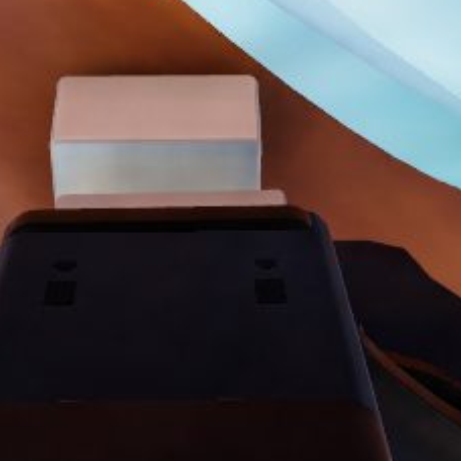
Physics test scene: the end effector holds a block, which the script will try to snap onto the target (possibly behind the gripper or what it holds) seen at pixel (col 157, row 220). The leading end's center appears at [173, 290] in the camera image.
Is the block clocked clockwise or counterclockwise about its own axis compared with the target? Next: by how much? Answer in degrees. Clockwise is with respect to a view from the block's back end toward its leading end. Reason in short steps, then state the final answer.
Across its leading end, its midline runs from [60, 293] to [285, 287]
Matched to the target, that would run from [60, 291] to [285, 288]
So it's rolled about 1° counterclockwise
Answer: Counterclockwise, 1°
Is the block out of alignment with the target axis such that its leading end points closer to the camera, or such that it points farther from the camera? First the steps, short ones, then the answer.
Leading end at [173, 290]
10 mm back along its center line: [172, 322]
If it were straight, that would be at [172, 345]
The difference has a component of 19.0 px closer to the camera
At about 5.21 px/mm, that's 19.0 / 5.21 = 3.6 mm
Its back end leans asin(3.6 / 10) = 21° that way, so its leading end points farther from the camera
Answer: Farther
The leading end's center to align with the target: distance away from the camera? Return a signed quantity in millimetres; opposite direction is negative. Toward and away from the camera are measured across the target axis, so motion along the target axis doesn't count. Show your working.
Leading end at [173, 290], target at [157, 220]
Gap along the axis ≈ 11.4 mm
Pushed straight on, it lands at [173, 233]
Its miss has a component of 12.6 px farther from the camera
Scale that way ≈ 5.07 px/mm
Offset = 12.6 / 5.07 = 2.5 mm
Answer: -2.5
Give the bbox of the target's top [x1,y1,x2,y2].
[47, 139, 262, 294]
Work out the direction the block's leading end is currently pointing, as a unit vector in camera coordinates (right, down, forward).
[-0.02, -0.24, 0.97]
